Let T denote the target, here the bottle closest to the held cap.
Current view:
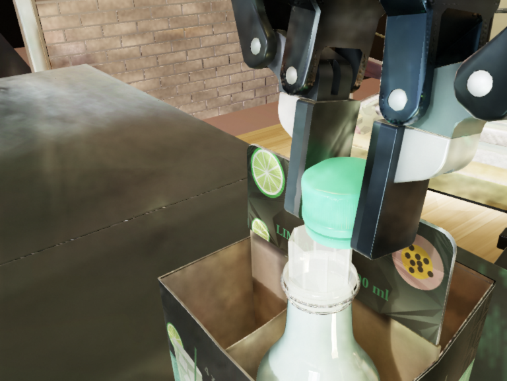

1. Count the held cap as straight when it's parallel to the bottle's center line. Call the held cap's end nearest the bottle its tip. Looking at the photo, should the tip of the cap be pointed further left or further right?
It should be pointed further left.

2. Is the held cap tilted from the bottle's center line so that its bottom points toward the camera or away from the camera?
Away

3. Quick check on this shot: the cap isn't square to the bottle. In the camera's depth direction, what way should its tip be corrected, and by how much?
Toward the camera, 3°
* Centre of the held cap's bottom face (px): [344, 224]
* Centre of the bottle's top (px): [320, 238]
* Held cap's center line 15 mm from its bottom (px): [343, 183]
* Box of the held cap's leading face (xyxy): [305, 203, 385, 249]
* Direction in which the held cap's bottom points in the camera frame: [0.12, 0.86, 0.50]
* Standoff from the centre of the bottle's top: 5 mm
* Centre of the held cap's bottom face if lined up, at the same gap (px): [320, 224]
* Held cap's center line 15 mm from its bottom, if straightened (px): [347, 182]
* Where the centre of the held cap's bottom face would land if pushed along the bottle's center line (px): [344, 238]
